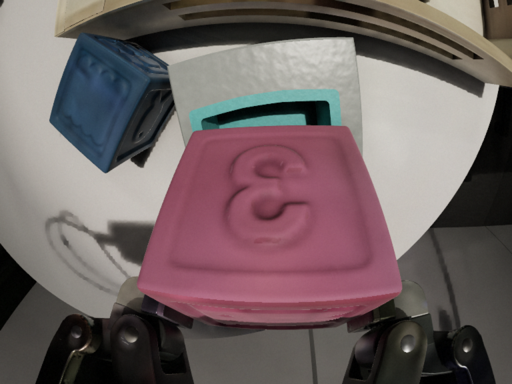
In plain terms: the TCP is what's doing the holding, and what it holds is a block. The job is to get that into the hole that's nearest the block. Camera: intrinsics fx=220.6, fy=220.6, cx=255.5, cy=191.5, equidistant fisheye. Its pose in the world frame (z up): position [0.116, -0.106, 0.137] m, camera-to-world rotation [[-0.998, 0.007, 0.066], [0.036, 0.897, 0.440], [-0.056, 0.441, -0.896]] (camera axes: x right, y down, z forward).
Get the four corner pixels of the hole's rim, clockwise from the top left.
(199, 116), (328, 97), (333, 214), (227, 226)

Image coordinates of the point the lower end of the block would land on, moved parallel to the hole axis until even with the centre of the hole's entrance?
(272, 168)

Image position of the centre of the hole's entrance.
(272, 168)

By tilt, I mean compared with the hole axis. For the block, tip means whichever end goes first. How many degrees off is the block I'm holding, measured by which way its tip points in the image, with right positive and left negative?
2°

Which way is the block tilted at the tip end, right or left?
Right

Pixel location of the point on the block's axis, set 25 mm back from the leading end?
(272, 235)

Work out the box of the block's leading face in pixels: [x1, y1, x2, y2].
[192, 123, 349, 217]

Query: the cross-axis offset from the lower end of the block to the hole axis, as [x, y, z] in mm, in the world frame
[-0.2, 0.1, 0.0]

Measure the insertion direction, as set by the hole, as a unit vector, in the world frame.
[0.00, 0.00, -1.00]

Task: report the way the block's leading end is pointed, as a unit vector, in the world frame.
[-0.02, -0.39, -0.92]

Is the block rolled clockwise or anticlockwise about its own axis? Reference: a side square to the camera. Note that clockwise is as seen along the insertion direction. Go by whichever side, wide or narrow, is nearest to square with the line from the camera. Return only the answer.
Anticlockwise

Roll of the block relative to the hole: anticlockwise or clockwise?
Clockwise

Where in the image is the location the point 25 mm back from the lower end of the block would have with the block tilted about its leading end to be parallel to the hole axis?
(273, 213)

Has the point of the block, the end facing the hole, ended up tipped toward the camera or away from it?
Toward the camera

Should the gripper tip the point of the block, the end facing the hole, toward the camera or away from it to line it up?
Away from it

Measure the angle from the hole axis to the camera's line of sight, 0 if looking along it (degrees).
20

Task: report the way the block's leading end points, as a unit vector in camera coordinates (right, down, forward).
[0.06, -0.76, 0.65]

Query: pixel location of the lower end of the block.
(272, 180)

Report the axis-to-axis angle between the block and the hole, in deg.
23
